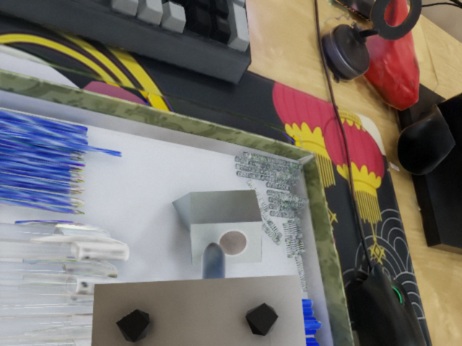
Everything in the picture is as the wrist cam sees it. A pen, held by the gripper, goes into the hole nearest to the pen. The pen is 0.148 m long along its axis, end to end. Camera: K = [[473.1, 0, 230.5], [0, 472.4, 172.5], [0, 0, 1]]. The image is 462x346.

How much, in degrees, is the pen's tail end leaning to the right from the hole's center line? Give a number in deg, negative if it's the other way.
-1
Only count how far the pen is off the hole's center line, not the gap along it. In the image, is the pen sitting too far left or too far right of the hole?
Left
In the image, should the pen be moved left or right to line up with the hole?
Right
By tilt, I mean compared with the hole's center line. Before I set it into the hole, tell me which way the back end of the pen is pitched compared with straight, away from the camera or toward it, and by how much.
Toward the camera by 5°
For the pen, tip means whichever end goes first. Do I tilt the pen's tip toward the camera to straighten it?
Yes.
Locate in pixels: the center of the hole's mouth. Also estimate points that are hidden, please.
[232, 243]
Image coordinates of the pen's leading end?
[213, 247]
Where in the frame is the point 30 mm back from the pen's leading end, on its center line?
[213, 276]
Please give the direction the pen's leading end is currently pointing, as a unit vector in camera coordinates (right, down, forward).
[-0.04, -0.33, 0.94]
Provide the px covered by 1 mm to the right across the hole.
1.8
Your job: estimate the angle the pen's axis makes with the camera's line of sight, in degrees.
28 degrees
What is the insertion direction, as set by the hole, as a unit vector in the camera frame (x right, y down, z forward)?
[-0.06, -0.42, 0.91]
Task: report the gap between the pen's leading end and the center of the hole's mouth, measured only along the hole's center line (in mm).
3.3 mm
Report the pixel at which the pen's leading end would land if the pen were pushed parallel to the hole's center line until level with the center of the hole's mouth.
[213, 244]
